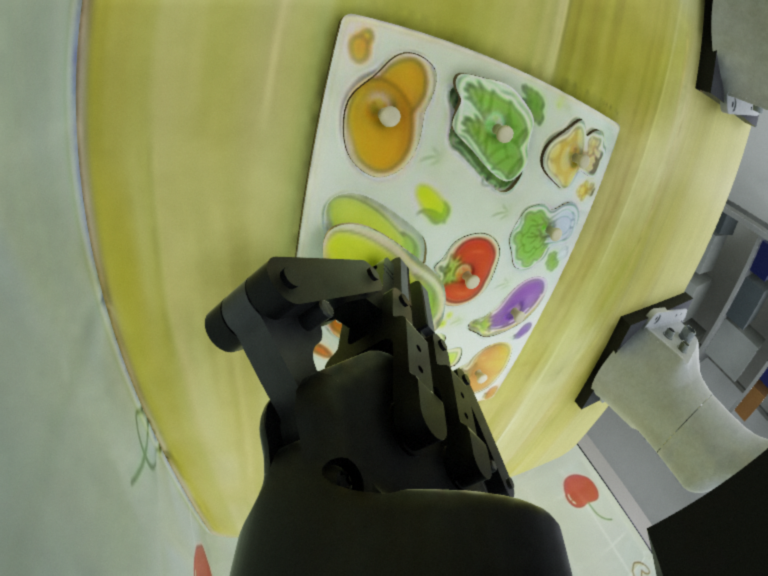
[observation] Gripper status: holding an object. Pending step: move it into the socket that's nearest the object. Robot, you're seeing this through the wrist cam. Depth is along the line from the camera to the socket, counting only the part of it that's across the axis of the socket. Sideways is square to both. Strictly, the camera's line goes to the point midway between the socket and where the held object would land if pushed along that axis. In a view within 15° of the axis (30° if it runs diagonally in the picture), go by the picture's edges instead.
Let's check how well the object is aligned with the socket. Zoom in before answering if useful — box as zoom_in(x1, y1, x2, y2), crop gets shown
zoom_in(240, 110, 470, 340)
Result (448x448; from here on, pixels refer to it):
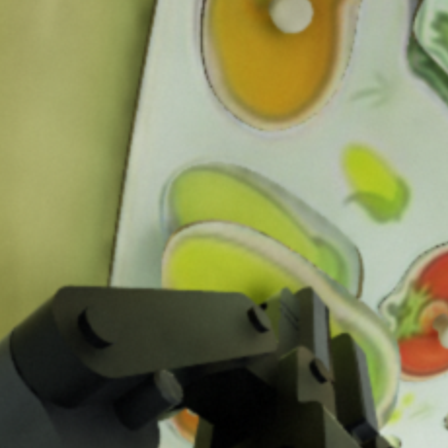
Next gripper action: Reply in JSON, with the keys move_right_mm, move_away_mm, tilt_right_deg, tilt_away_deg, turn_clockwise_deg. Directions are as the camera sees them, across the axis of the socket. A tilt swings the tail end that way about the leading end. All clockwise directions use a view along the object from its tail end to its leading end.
{"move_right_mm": 7.9, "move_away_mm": -0.3, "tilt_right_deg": 1, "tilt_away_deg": 13, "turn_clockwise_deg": 0}
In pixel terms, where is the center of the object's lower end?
(281, 343)
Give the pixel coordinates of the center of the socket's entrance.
(267, 266)
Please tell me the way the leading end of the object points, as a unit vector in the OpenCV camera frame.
[-0.19, -0.40, 0.90]
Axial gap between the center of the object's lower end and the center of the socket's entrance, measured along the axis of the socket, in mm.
35.7 mm
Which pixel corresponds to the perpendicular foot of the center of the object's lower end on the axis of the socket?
(305, 327)
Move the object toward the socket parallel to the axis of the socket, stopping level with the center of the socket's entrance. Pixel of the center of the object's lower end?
(245, 280)
